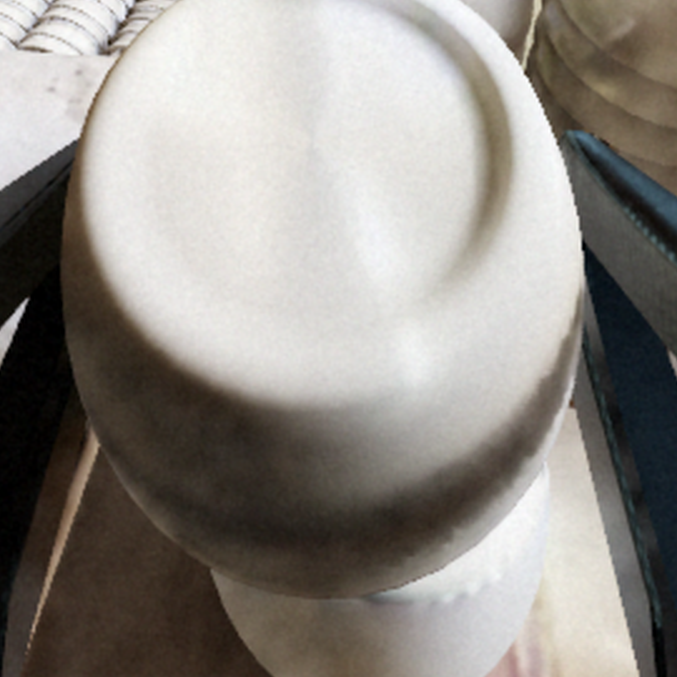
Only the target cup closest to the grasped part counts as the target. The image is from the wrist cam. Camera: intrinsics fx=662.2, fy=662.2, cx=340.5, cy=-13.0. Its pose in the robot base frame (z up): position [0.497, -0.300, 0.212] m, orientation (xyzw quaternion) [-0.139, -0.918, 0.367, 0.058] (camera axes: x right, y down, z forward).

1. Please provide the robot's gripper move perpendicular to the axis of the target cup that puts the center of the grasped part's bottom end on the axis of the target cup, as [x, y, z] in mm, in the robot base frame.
[-4.6, 15.0, 0.0]
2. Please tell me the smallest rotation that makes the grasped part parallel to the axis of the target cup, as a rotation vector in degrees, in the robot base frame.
[6, -3, 0]
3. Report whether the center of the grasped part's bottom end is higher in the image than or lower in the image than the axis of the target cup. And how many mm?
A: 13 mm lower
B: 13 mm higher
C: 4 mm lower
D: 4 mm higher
B
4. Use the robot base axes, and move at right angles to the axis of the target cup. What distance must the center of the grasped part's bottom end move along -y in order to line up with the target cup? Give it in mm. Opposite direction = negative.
-15
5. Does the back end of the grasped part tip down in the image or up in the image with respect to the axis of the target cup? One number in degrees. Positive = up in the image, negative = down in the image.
-6
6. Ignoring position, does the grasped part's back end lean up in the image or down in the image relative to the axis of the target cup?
down
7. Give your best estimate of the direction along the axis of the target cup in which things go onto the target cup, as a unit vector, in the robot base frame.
[0.00, 0.00, -1.00]
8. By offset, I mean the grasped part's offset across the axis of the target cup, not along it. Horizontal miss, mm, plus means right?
-9 mm
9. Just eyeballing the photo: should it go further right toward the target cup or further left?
It should go further right.
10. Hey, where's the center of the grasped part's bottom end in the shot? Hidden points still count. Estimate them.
(329, 274)
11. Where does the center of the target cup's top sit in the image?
(386, 417)
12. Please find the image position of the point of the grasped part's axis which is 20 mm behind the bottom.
(323, 231)
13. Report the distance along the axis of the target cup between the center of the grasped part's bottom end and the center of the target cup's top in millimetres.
Hard to tell when looking along the axis: roughly 20 to 33 mm. A look from the side would help.
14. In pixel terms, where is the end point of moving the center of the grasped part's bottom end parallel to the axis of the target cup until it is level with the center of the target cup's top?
(330, 327)
